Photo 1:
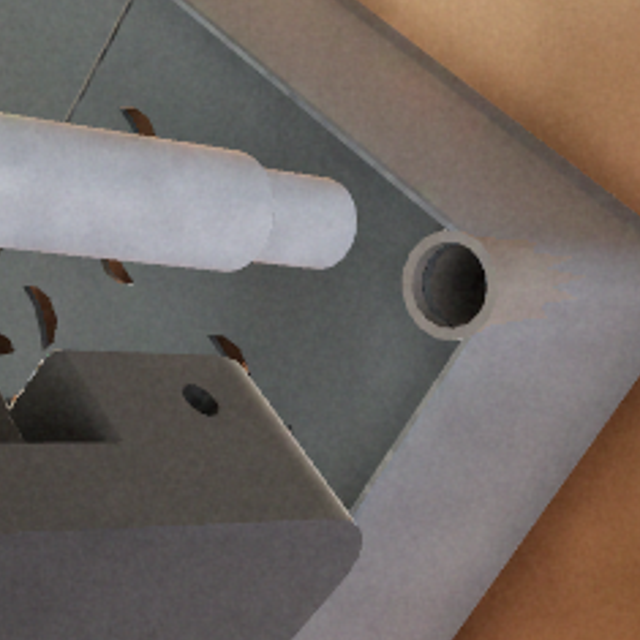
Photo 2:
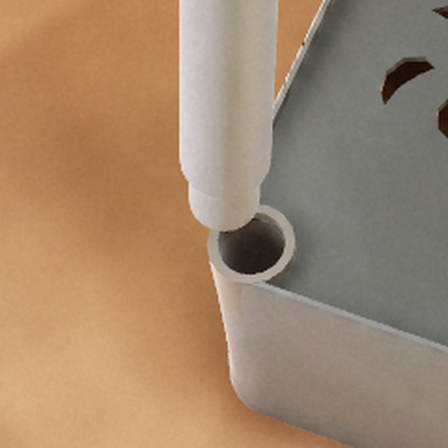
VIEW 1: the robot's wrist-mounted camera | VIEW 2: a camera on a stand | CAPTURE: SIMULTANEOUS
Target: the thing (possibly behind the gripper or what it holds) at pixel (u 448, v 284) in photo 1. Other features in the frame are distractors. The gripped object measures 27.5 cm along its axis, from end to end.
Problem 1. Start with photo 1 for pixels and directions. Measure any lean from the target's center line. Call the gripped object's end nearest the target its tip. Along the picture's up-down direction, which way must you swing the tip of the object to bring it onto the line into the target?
Upward
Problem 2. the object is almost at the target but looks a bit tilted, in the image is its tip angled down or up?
its tip is angled down.
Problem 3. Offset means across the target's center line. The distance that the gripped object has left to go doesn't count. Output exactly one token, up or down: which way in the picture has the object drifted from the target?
up
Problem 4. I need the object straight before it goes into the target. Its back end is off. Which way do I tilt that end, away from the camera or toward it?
Toward the camera.
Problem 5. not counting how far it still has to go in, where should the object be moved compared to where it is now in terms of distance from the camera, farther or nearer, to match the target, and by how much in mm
farther, 3.1 mm
